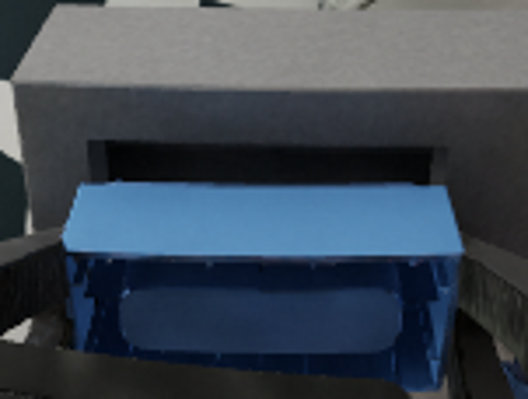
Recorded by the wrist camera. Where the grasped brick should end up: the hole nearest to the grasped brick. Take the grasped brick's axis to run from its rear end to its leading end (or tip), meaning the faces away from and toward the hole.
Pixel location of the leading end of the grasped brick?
(262, 241)
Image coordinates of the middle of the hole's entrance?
(266, 220)
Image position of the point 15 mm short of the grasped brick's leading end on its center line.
(261, 293)
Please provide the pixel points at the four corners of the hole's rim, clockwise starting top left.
(86, 139), (449, 145), (430, 287), (101, 279)
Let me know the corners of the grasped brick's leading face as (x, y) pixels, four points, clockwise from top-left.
(100, 179), (426, 181), (412, 293), (112, 290)
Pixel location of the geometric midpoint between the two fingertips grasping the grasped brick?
(265, 266)
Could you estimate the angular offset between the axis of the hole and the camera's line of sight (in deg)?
37
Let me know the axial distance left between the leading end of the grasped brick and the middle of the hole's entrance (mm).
4
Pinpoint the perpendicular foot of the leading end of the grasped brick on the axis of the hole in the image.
(265, 231)
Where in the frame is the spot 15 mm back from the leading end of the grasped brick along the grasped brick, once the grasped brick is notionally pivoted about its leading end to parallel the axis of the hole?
(259, 294)
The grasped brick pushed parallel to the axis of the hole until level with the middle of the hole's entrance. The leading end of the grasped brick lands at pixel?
(263, 229)
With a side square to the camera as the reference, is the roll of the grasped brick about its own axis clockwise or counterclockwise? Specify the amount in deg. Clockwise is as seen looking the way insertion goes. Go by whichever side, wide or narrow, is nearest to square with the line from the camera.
1 degree counterclockwise
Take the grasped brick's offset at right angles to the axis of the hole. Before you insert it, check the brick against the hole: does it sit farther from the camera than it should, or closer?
Farther
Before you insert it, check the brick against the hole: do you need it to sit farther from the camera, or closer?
Closer
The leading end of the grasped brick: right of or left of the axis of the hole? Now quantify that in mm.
0 mm
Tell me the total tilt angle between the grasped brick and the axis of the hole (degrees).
1
